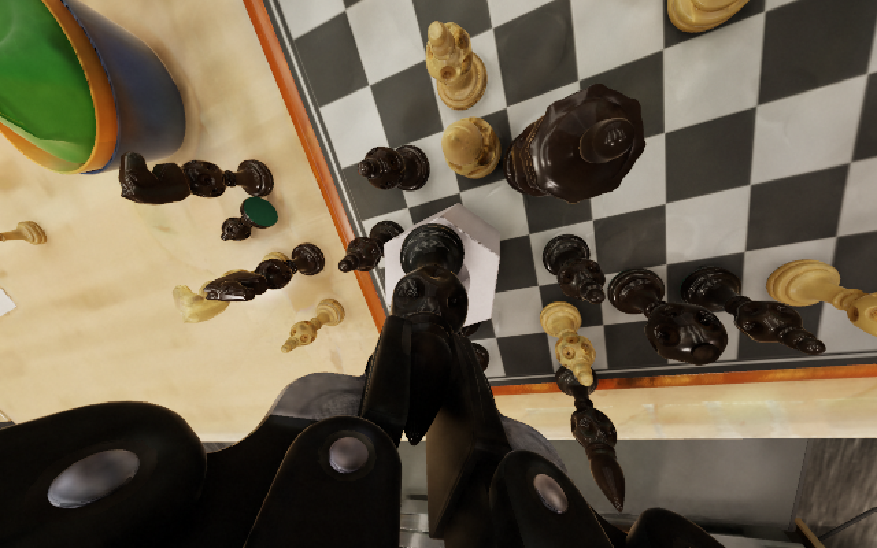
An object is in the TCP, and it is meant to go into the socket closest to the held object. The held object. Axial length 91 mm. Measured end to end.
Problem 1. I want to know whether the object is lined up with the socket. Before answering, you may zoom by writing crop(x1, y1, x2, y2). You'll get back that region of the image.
crop(150, 150, 540, 540)
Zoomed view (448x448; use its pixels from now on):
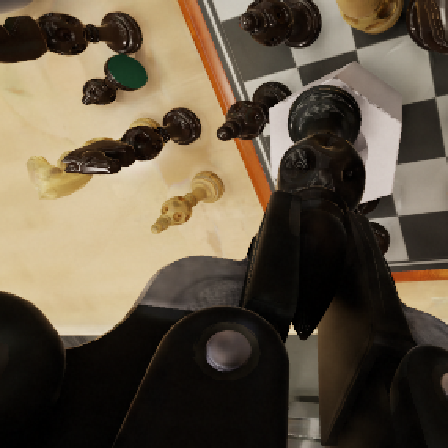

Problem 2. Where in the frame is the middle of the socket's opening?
[330, 152]

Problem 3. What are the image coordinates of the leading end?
[325, 119]

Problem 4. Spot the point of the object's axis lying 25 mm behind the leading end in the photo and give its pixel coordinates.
[323, 146]

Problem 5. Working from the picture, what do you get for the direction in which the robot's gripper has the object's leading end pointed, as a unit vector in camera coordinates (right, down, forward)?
[0.01, -0.47, 0.89]

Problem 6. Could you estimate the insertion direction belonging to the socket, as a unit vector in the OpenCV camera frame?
[0.21, -0.36, 0.91]

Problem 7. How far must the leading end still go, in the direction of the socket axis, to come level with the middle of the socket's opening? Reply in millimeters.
4.9 mm

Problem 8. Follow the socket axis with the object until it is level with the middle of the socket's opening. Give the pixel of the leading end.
[328, 116]

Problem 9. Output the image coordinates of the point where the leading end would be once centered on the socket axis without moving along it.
[328, 156]

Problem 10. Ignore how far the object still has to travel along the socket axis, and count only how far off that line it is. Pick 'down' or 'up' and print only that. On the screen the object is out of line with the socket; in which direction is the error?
up

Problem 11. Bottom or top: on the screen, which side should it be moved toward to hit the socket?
bottom

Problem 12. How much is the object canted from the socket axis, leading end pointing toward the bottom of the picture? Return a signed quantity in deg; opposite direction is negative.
-5.9
